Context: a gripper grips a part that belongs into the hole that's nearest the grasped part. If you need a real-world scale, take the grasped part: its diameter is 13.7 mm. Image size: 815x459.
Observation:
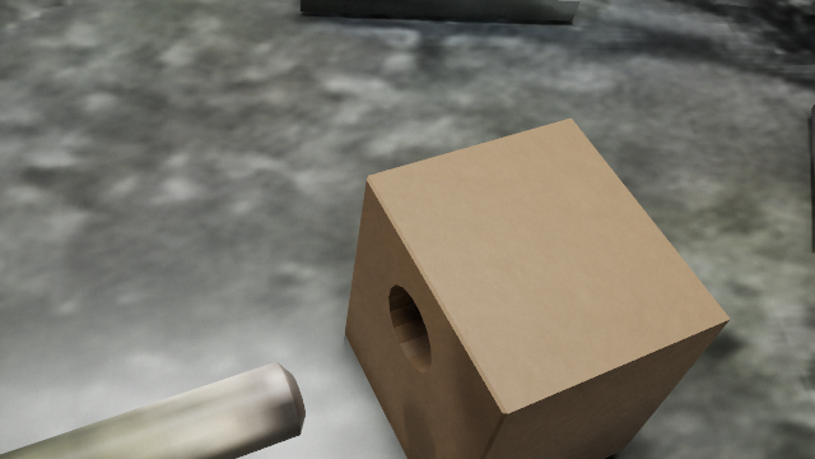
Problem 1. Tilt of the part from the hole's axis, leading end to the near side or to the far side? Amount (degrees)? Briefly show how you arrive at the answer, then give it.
If it were straight, the part would be seen about 79° from end-on
It's seen about 82° from end-on
Its back end leans 82 - 79 = 3° to the far side, so its leading end points to the near side
=> near side, 3°

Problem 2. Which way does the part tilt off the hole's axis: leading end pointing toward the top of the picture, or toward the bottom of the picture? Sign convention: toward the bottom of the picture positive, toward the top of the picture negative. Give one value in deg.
1

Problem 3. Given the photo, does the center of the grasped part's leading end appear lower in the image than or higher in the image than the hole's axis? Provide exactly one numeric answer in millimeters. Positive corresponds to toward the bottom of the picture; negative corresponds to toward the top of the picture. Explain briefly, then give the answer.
Leading end at (298, 395), hole at (409, 328)
Gap along the axis ≈ 21.3 mm
Pushed straight in, it lands at (402, 355)
Its miss has a component of 23.1 px toward the bottom of the picture
Scale that way ≈ 5.41 px/mm
Offset = 23.1 / 5.41 = 4.3 mm
=> 4.3

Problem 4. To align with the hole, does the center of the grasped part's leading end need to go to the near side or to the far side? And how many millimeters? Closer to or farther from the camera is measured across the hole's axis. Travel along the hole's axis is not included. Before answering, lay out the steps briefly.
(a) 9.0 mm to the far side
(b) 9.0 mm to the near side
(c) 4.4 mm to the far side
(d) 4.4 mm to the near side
Leading end at (298, 395), hole at (409, 328)
Gap along the axis ≈ 21.3 mm
Pushed straight in, it lands at (402, 355)
Its miss has a component of 15.6 px to the far side
Scale that way ≈ 1.73 px/mm
Offset = 15.6 / 1.73 = 9.0 mm
=> b
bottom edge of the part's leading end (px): (309, 428)
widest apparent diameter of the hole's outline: 93 px
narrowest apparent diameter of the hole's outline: 30 px
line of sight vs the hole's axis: 71°
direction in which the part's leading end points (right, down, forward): [0.91, -0.27, 0.31]
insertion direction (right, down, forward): [0.89, -0.28, 0.36]
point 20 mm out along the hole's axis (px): (306, 366)
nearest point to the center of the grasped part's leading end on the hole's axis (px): (300, 368)
